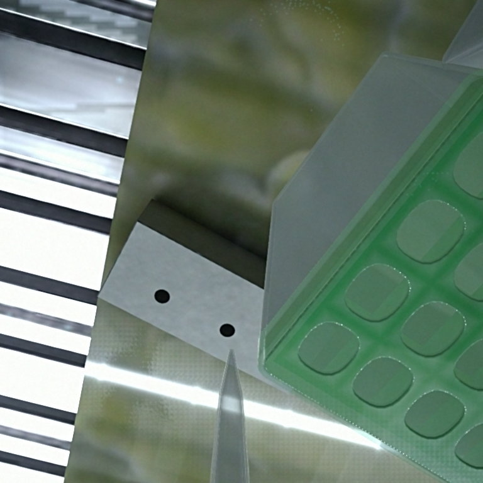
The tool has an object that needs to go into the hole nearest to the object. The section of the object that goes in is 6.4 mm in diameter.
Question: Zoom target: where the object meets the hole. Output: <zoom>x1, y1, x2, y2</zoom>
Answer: <zoom>140, 280, 290, 430</zoom>
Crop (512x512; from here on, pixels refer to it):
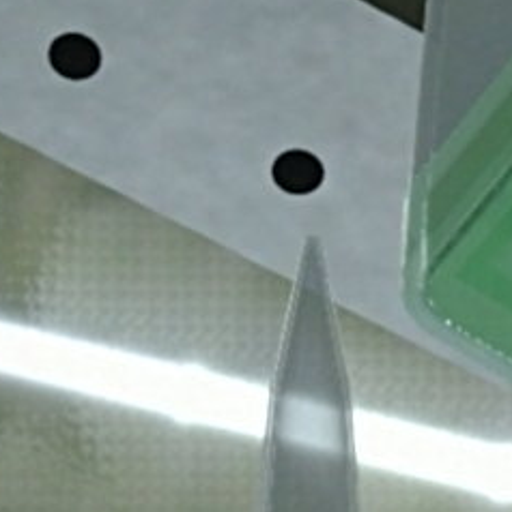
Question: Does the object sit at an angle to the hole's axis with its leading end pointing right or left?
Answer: Left
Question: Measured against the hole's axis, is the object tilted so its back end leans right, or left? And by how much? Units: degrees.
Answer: 3° right
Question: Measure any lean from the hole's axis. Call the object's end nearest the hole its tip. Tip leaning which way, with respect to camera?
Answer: Away from the camera.
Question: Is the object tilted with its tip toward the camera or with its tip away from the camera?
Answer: It's tilted 9° with its tip away from the camera.
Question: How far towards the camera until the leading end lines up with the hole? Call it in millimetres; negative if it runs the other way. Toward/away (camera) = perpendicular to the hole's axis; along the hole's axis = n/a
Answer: -6.5
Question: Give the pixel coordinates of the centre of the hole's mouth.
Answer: [297, 172]
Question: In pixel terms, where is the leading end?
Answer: [312, 242]
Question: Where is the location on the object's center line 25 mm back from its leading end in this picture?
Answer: [310, 343]
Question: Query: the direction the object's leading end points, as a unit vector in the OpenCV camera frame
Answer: [-0.01, -0.24, 0.97]
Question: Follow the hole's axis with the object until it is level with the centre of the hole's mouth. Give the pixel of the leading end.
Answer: [327, 133]
